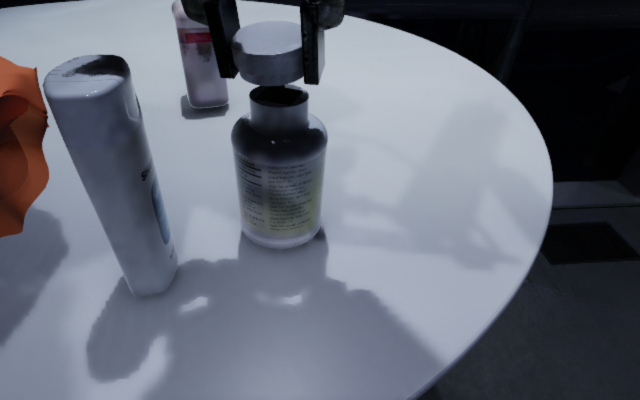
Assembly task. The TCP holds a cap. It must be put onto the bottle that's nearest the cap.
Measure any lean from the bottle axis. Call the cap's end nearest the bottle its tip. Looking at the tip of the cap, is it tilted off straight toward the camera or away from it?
Away
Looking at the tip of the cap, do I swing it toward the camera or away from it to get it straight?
Toward
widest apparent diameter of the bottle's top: 60 px
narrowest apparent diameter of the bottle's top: 24 px
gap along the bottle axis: 13.8 mm
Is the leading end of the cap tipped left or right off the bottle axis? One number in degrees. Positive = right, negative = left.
5
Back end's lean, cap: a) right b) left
b
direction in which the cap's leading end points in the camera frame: [0.03, 0.68, 0.73]
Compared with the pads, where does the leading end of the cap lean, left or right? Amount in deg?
0 degrees
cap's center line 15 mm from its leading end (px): (270, 39)
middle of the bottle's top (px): (279, 94)
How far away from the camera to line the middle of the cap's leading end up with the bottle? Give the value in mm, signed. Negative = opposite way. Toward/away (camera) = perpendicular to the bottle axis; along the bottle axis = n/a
-2.0
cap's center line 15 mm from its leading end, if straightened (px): (273, 37)
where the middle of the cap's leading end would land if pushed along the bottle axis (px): (274, 93)
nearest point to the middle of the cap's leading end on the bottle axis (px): (278, 69)
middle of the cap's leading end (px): (274, 68)
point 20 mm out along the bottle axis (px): (278, 57)
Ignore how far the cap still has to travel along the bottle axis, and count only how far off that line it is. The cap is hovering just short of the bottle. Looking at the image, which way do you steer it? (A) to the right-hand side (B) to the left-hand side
A
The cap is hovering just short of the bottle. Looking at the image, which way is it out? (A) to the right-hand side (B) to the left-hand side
B
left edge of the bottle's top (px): (249, 94)
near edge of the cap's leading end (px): (274, 86)
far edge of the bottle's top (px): (278, 83)
